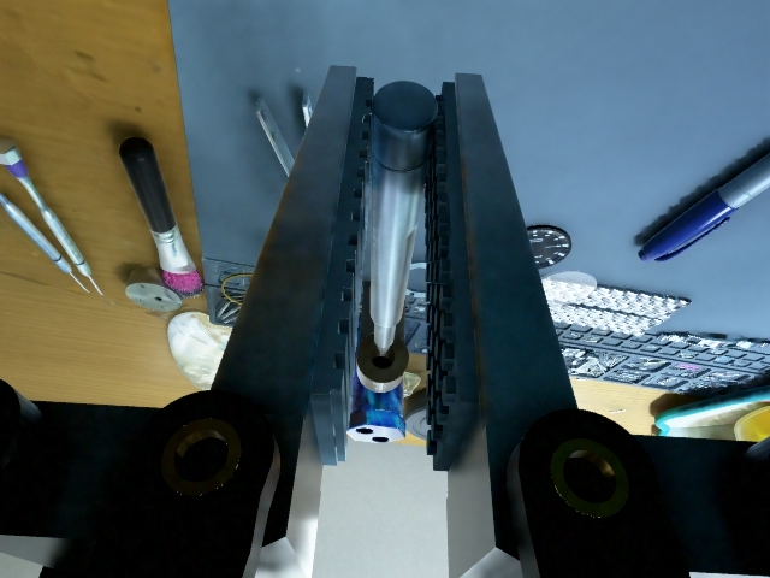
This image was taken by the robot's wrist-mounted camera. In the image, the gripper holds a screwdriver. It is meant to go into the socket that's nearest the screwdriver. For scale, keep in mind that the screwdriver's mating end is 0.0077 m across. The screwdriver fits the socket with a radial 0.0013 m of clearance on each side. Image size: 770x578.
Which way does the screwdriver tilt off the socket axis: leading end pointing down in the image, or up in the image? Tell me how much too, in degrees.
Down, 4°
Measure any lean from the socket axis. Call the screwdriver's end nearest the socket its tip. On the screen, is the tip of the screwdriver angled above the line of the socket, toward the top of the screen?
No
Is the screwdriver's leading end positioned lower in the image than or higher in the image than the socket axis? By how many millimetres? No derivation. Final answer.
Higher, 1.5 mm
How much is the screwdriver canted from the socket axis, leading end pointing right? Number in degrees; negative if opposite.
1
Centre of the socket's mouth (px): (382, 356)
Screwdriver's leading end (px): (382, 352)
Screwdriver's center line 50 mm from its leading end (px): (386, 308)
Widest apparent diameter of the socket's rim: 24 px
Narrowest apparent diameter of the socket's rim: 24 px
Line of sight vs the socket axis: 12°
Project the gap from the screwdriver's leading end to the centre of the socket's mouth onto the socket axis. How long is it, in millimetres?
Hard to tell from nearly end-on: probably 0 to 11 mm. A side view would settle it.
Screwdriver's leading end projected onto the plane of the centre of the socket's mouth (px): (382, 352)
